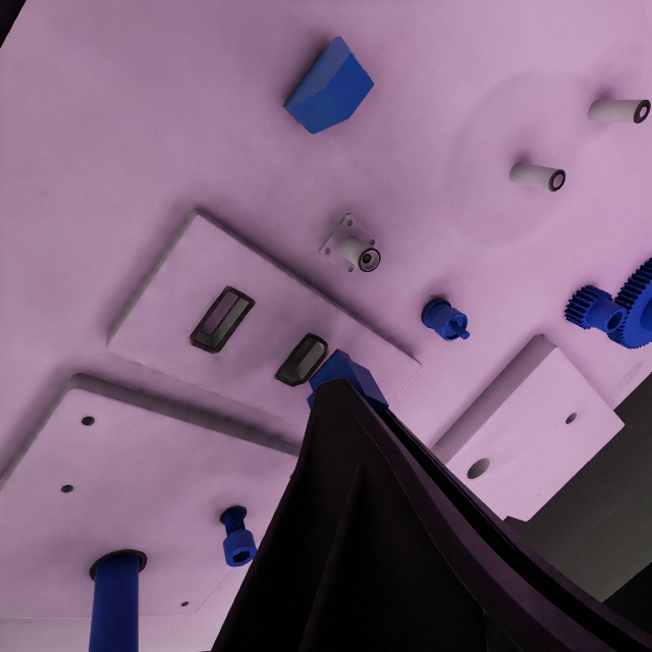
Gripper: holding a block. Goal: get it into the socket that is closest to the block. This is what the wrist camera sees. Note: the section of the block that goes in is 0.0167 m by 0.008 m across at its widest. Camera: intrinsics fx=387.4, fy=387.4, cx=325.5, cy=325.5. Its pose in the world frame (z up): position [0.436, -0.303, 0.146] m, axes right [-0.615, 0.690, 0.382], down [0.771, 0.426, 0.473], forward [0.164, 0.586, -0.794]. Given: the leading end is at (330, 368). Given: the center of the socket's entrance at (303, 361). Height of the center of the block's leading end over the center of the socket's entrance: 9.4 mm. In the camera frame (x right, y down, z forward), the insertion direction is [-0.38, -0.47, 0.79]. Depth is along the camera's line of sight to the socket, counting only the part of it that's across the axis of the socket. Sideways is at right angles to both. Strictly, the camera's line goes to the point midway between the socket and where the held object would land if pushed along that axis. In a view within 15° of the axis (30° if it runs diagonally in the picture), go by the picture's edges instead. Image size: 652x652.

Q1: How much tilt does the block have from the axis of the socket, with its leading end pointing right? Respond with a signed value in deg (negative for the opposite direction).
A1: 7
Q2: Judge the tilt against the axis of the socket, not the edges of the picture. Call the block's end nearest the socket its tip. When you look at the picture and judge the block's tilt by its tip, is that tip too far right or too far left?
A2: The tip is too far right.
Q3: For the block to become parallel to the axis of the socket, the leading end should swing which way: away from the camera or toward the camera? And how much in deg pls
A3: Away, 3 deg
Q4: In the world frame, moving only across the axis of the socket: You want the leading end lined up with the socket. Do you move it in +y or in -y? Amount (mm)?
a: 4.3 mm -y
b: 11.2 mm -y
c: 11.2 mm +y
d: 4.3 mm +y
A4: a
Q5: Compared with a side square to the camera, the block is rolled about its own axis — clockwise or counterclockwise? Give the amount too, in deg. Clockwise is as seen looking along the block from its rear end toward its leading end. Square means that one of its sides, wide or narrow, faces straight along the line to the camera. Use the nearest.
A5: Counterclockwise, 29 deg
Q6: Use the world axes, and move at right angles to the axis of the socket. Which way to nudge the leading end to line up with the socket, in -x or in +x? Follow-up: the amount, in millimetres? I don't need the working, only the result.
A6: +x, 5.7 mm
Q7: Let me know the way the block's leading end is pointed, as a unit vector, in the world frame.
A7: [-0.13, 0.01, -0.99]
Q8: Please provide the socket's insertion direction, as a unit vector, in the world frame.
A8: [0.00, 0.00, -1.00]
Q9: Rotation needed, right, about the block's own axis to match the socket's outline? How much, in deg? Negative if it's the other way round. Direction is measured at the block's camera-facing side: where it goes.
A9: 2
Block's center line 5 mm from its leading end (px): (334, 377)
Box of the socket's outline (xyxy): [279, 337, 325, 383]
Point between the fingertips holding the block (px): (345, 388)
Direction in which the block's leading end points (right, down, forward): [-0.29, -0.57, 0.77]
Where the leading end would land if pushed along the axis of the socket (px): (320, 354)
